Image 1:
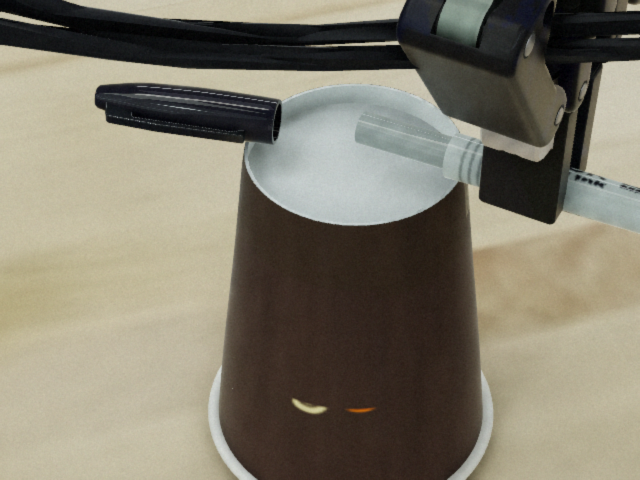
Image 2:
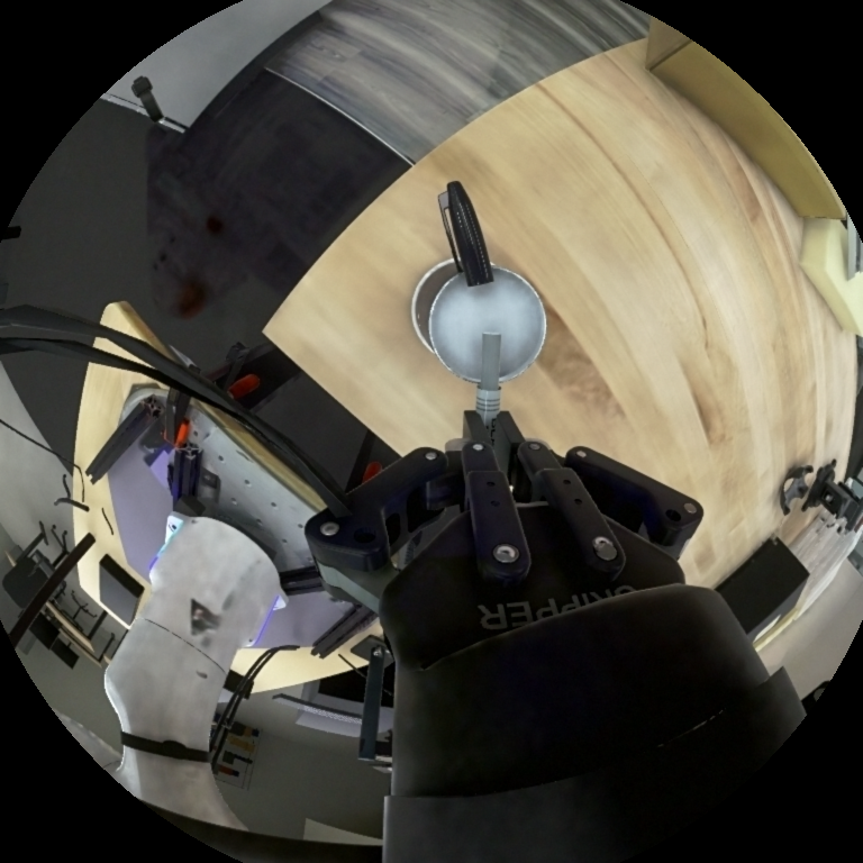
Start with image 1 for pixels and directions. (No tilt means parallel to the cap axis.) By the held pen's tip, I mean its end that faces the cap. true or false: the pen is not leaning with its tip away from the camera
false

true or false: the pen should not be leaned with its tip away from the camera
true

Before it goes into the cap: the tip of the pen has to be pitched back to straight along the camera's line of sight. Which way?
Toward the lens

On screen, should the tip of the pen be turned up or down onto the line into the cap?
down

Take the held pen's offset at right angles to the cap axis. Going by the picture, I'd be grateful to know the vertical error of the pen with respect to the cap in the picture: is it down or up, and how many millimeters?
Up, 1.9 mm

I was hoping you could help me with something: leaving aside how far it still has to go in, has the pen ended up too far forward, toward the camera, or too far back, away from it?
forward
